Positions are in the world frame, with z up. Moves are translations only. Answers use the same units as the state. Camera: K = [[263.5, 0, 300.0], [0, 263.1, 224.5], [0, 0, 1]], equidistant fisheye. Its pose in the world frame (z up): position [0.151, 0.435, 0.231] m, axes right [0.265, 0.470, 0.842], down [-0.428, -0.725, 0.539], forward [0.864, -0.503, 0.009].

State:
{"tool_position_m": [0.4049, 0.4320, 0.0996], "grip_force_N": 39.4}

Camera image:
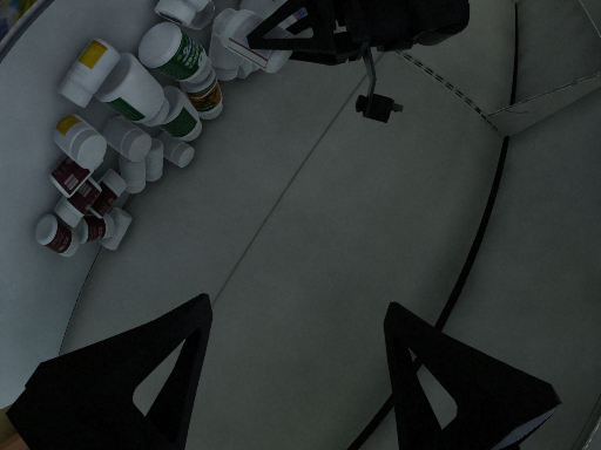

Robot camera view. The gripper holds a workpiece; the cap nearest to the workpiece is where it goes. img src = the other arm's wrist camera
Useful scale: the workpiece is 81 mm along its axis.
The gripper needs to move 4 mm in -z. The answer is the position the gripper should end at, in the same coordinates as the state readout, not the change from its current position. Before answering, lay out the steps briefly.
Now at [0.4049, 0.4320, 0.0996]
Move by [0.0000, 0.0000, -0.0040]
x: 0.4049 + 0.0000 = 0.4049
y: 0.4320 + 0.0000 = 0.4320
z: 0.0996 - 0.0040 = 0.0956
Final answer: [0.4049, 0.4320, 0.0956]
